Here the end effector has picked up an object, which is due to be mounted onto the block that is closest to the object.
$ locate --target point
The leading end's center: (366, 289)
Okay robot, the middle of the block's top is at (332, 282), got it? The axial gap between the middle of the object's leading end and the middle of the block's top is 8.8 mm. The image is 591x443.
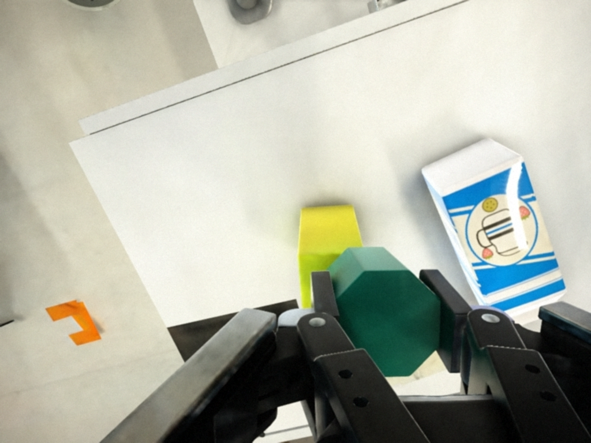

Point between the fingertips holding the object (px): (372, 288)
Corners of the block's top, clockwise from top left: (296, 255), (365, 251), (366, 308), (301, 311)
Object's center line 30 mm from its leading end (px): (381, 315)
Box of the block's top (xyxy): [296, 251, 366, 311]
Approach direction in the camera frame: [0.04, -0.39, 0.92]
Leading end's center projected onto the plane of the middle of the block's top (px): (363, 279)
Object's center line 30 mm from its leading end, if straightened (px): (375, 334)
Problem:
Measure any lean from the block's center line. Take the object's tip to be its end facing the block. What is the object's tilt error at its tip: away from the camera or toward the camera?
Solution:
The tip is off by 14° away from the camera.
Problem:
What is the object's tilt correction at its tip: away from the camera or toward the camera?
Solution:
The tip needs 14° toward the camera.
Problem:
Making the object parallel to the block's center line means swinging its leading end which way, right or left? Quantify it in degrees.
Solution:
Right, 6°
